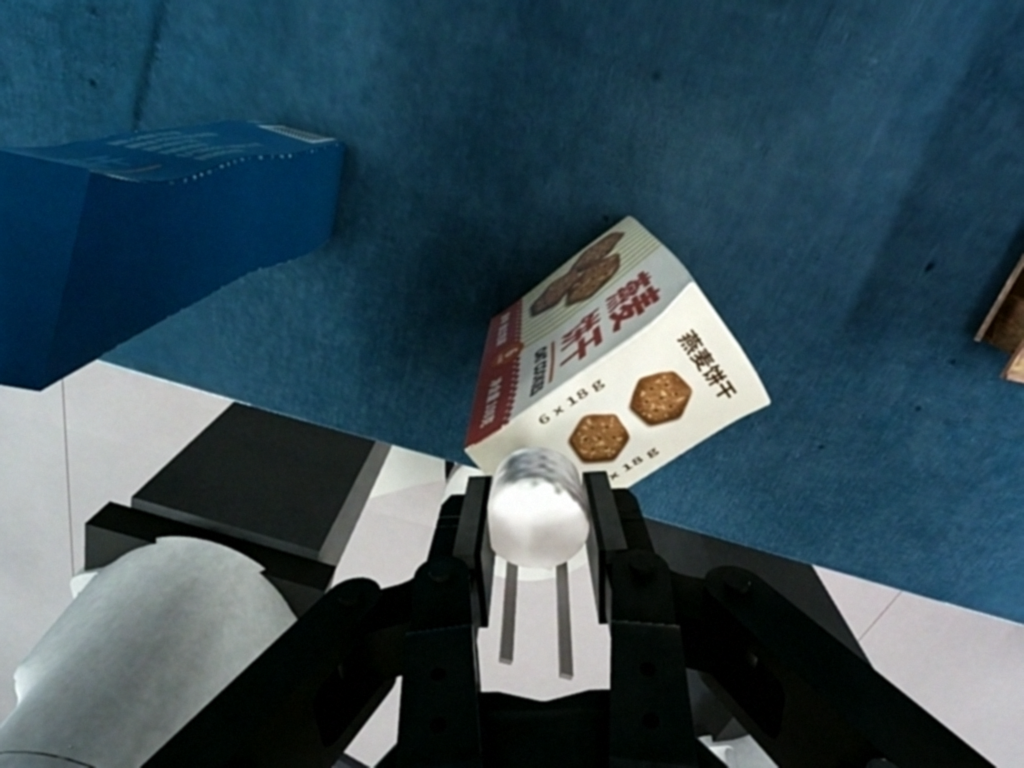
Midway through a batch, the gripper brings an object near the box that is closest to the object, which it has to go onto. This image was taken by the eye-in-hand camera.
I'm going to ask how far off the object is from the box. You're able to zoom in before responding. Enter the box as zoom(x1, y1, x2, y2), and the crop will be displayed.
zoom(330, 270, 660, 600)
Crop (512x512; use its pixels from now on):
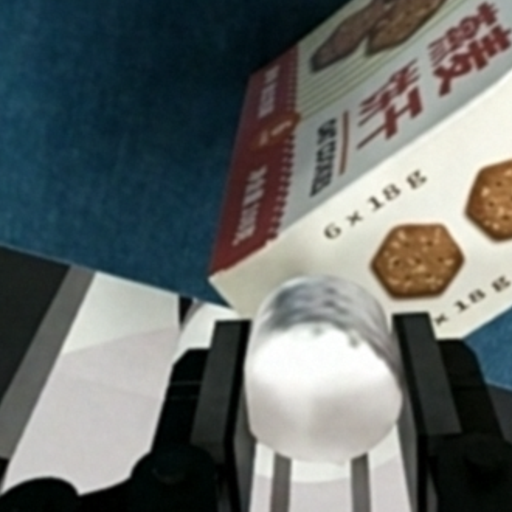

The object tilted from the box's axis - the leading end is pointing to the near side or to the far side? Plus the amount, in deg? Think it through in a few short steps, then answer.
If it were straight, the object would be seen about 35° from end-on
It's seen about 35° from end-on
Its back end leans 35 - 35 = 0°
Answer: 0°

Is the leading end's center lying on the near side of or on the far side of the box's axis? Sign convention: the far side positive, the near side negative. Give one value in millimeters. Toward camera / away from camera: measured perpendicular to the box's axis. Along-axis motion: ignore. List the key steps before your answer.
Leading end at (321,329), box at (392,279)
Gap along the axis ≈ 30.6 mm
Pushed straight on, it lands at (322,248)
Its miss has a component of 34.3 px to the near side
Scale that way ≈ 3.86 px/mm
Offset = 34.3 / 3.86 = 8.9 mm
Answer: -8.9
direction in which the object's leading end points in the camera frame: [0.06, -0.43, 0.90]
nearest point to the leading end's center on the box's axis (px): (402,364)
